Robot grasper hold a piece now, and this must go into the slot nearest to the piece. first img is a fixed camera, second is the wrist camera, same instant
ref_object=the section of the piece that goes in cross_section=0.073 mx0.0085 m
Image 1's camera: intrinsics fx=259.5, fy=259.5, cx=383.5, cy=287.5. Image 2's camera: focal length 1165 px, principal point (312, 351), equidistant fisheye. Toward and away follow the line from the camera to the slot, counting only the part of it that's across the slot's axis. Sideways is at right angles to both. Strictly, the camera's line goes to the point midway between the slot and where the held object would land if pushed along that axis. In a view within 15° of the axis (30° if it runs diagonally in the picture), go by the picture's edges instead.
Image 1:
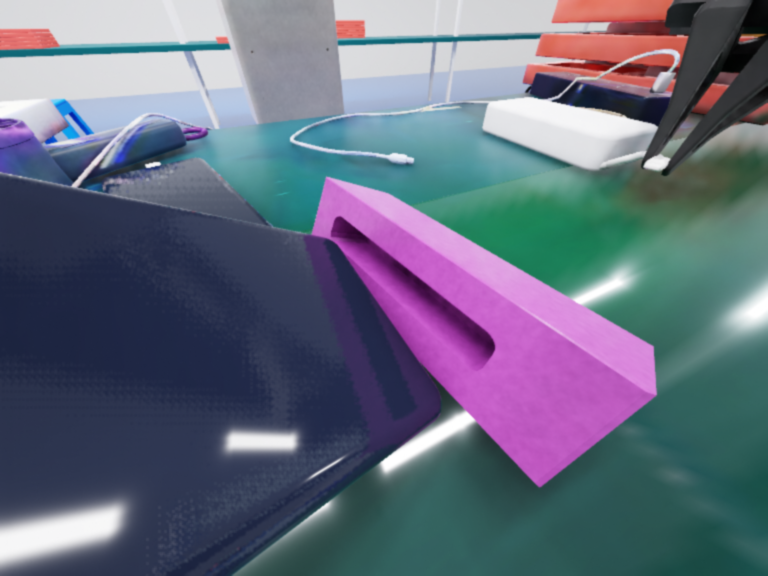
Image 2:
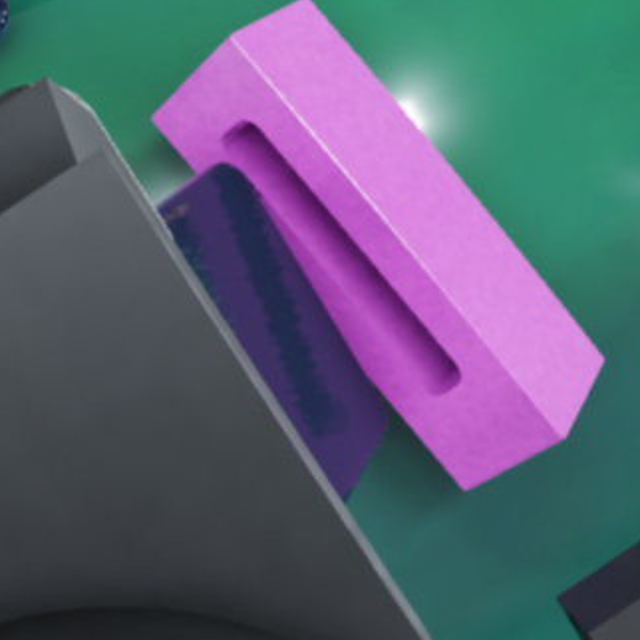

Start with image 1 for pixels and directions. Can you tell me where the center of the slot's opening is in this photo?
(390, 275)
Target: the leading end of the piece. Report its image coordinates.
(375, 312)
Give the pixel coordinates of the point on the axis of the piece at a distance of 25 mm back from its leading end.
(312, 318)
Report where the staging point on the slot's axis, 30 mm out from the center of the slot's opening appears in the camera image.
(304, 279)
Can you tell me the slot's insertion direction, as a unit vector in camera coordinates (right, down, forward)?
[0.71, -0.07, 0.70]
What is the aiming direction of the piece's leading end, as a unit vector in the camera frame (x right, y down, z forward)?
[0.65, 0.01, 0.76]
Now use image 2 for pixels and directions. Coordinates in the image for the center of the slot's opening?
(342, 259)
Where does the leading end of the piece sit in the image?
(304, 296)
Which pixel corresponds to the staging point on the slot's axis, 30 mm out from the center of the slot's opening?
(278, 321)
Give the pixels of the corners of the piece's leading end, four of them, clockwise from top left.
(213, 176), (241, 160), (392, 413), (363, 423)
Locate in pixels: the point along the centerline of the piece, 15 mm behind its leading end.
(280, 324)
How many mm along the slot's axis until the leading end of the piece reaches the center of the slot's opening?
1.1 mm
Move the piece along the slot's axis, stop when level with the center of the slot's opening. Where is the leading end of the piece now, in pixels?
(306, 294)
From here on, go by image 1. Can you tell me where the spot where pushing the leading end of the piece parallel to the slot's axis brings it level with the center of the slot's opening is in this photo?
(378, 312)
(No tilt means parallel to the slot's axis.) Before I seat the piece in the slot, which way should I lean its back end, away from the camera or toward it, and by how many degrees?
Away from the camera, by 6 degrees.
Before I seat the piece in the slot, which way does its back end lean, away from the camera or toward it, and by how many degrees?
Toward the camera, by 6 degrees.
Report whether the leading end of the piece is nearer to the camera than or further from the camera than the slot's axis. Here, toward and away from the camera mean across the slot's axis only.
further
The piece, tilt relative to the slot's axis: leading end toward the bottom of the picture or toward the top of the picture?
down
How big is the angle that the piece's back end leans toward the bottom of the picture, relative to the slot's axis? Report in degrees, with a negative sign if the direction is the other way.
-4
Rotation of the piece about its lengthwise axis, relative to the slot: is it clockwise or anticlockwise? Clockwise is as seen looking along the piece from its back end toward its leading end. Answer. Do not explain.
clockwise
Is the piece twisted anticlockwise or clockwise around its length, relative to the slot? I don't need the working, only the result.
clockwise
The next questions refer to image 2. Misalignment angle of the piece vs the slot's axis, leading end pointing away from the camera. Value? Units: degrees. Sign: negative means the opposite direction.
6
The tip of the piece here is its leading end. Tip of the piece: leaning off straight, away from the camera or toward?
Away
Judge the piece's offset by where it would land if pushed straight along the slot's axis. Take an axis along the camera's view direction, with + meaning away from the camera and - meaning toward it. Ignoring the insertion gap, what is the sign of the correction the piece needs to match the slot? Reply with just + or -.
-
